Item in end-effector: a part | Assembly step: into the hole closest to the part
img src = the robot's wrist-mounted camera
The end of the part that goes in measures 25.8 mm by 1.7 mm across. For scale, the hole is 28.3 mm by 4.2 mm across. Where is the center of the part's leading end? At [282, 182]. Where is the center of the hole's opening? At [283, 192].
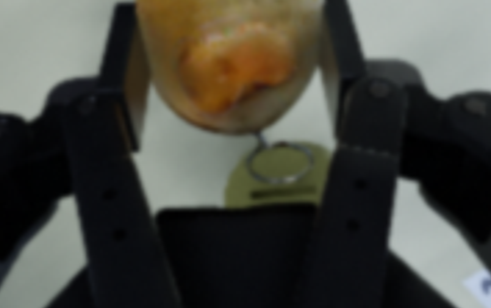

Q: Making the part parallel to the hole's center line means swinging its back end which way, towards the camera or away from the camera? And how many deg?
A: 0°

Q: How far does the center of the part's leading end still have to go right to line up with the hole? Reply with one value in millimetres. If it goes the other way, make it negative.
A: 0

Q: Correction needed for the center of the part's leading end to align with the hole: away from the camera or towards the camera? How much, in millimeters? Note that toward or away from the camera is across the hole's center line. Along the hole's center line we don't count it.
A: 2 mm away

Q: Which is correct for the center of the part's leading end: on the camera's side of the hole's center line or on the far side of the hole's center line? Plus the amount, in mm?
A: 2 mm to the camera's side
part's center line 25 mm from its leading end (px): [277, 144]
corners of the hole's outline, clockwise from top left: [249, 191], [317, 185], [318, 193], [249, 199]
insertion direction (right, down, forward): [0.17, 0.61, 0.77]
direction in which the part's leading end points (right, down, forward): [0.15, 0.62, 0.77]
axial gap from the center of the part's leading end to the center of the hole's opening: 11 mm
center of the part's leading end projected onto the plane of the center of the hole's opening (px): [284, 197]
